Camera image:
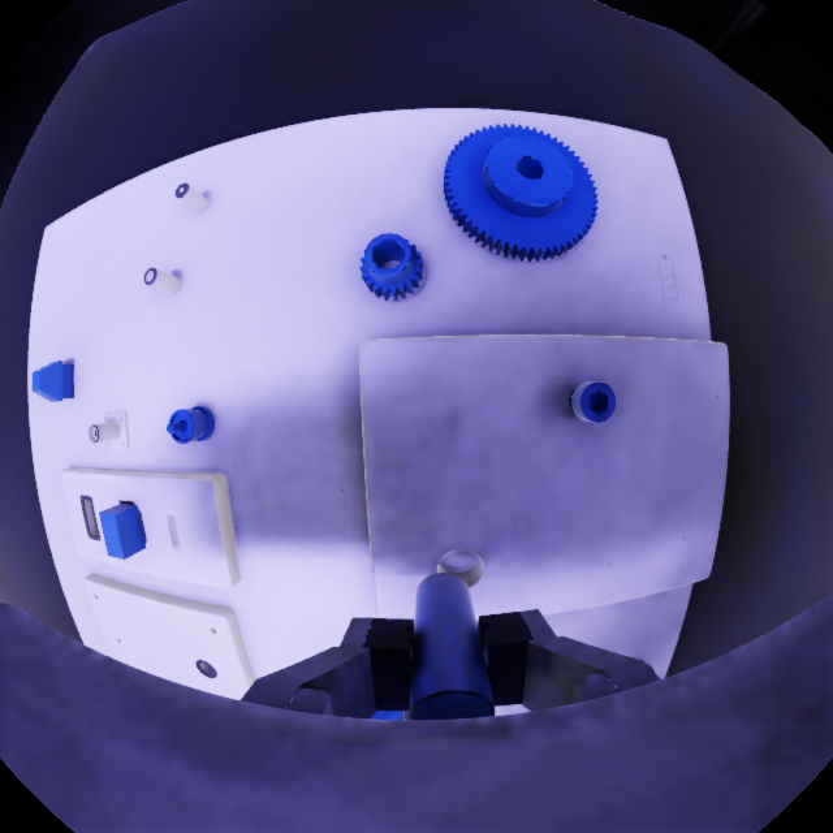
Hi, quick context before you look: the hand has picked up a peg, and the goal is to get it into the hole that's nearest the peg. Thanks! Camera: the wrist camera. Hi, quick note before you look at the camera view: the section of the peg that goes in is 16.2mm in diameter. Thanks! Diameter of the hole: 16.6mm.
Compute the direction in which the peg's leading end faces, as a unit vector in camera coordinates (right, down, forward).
[0.03, -0.05, 1.00]
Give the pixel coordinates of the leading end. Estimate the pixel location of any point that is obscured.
[442, 595]
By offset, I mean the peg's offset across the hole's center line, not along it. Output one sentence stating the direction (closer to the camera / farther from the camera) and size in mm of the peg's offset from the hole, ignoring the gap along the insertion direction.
The peg is 4 mm closer to the camera.
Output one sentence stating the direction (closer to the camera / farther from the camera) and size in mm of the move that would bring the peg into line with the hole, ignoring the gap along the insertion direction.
Move it 4 mm farther from the camera.
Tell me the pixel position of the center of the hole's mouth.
[460, 569]
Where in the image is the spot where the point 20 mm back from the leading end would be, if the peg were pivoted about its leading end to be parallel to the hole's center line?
[445, 633]
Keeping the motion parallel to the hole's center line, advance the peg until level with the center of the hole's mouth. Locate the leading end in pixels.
[441, 563]
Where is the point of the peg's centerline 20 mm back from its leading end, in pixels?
[445, 633]
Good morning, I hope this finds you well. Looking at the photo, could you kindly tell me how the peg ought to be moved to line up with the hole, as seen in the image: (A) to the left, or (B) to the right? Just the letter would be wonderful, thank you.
B
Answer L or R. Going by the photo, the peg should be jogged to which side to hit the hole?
R
